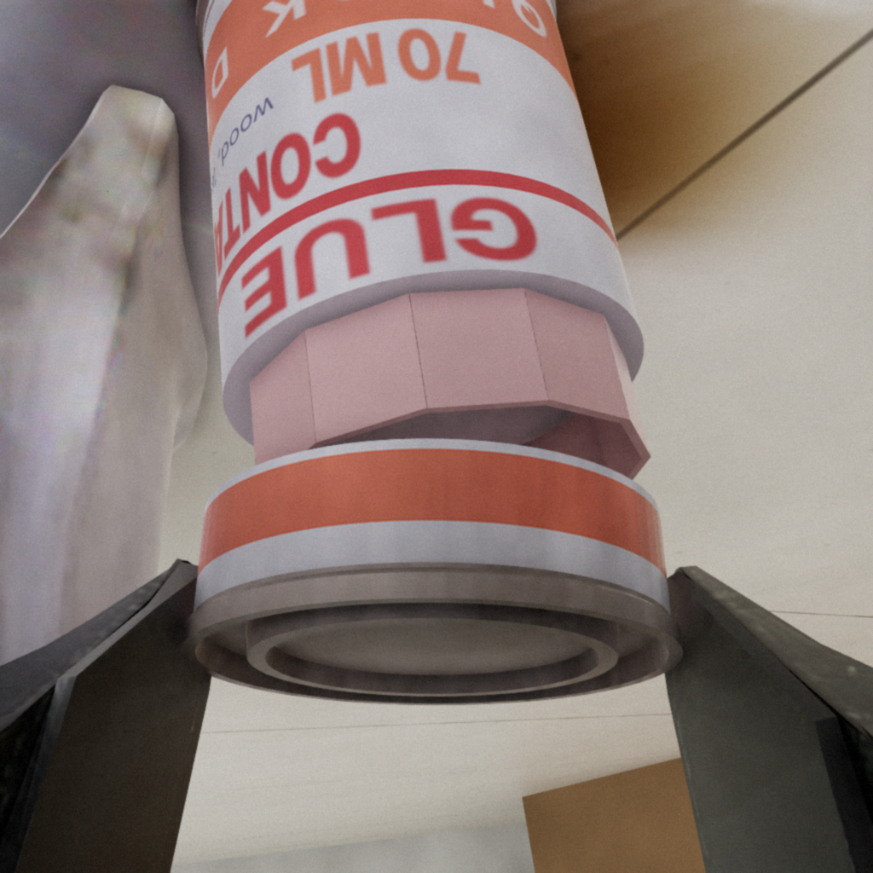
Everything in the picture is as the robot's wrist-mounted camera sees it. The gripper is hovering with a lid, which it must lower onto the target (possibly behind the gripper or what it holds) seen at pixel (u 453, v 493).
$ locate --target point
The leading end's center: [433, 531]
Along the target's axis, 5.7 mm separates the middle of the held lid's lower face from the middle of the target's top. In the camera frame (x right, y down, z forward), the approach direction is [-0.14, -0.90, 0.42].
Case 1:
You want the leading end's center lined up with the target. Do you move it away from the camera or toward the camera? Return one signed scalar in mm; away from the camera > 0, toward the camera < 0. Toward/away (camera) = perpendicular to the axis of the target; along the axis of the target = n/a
0

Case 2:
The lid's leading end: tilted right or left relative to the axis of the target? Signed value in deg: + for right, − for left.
8

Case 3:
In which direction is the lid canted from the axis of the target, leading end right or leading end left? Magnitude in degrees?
Right, 8°

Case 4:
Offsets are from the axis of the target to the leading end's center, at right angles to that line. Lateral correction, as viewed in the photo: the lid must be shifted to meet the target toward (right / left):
Right

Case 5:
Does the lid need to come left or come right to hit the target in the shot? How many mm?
Right, 4 mm

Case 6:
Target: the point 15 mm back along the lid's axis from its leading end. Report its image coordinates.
[433, 629]

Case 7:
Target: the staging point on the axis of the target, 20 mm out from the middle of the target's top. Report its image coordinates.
[474, 619]

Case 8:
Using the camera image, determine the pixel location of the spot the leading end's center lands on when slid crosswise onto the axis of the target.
[459, 528]

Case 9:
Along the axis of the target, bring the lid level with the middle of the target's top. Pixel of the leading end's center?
[428, 497]

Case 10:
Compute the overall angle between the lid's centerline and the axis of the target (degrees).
8°
